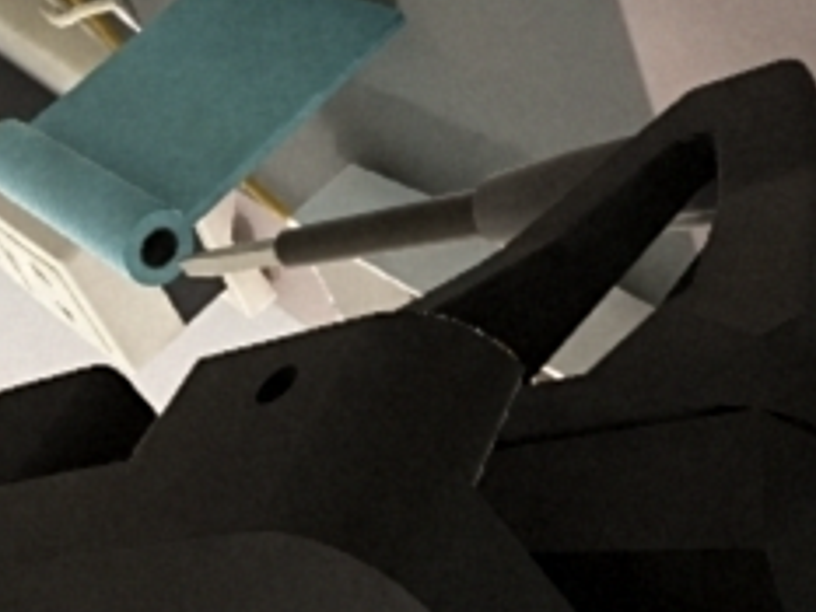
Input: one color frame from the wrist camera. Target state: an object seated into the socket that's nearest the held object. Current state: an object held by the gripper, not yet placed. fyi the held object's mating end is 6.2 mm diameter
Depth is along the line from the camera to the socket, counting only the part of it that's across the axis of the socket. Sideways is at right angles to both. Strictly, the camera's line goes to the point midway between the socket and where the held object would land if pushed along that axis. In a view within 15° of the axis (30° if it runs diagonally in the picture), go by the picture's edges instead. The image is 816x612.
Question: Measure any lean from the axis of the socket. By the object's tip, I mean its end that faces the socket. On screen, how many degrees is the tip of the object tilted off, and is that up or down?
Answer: 22°, down

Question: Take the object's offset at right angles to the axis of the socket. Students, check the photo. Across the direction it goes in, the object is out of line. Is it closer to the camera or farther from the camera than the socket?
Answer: Farther

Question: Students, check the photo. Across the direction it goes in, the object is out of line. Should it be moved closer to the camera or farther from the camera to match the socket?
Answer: Closer

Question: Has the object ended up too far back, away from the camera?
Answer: Yes
